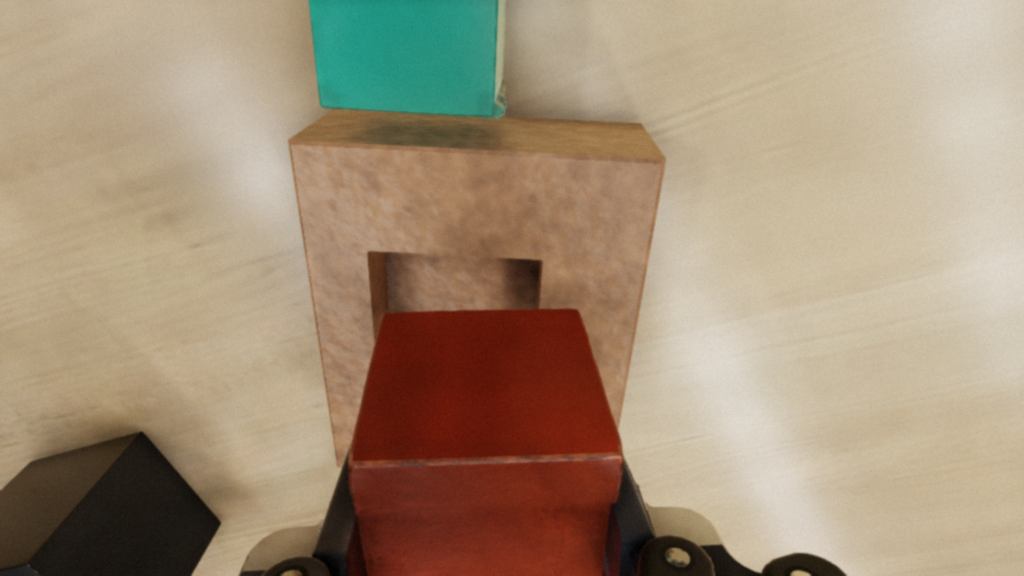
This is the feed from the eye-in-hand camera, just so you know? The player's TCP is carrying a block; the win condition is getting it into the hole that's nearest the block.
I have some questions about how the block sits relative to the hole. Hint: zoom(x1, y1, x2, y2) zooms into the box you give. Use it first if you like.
zoom(220, 116, 680, 576)
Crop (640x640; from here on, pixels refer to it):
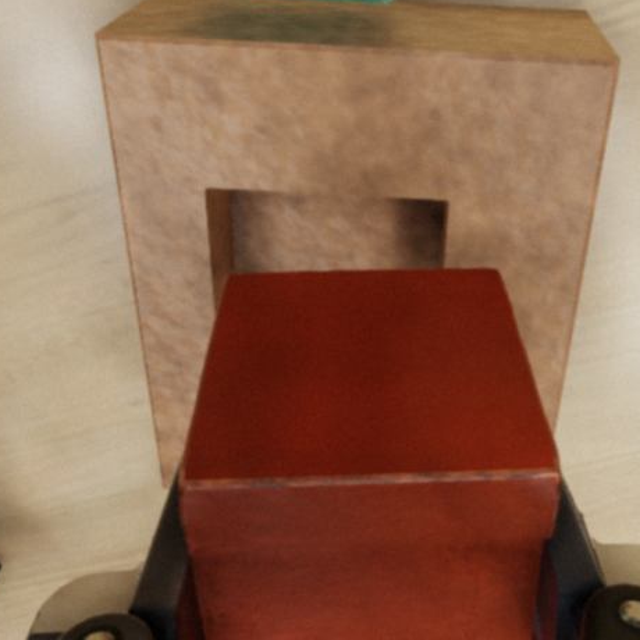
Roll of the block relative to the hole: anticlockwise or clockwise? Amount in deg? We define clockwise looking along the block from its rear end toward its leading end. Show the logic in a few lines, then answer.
Across its leading end, its midline runs from (236,377) to (491,371)
Matched to the hole, that would run from (236,375) to (491,373)
So it's rolled about 2° anticlockwise
=> Anticlockwise, 2°
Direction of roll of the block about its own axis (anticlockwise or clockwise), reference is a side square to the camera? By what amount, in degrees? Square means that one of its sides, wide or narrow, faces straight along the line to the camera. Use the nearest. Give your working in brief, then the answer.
Across its leading end, its midline runs from (236,377) to (491,371)
Square to the camera, that would run from (236,378) to (491,370)
So it's rolled about 0°
=> 0°
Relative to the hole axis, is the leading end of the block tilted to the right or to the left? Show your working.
Leading end at (365,374)
50 mm back along its center line: (369,599)
If it were straight, that would be at (335,596)
The difference has a component of 33.5 px to the right
At about 6.97 px/mm, that's 33.5 / 6.97 = 4.8 mm
Its rear end leans asin(4.8 / 50) = 6° that way, so its leading end points to the left
=> Left
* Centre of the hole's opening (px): (326,295)
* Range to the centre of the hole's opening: 17.8 cm
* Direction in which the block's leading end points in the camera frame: [-0.06, -0.50, 0.87]
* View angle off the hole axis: 34°
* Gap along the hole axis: 24.6 mm
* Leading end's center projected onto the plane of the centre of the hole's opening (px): (374,305)
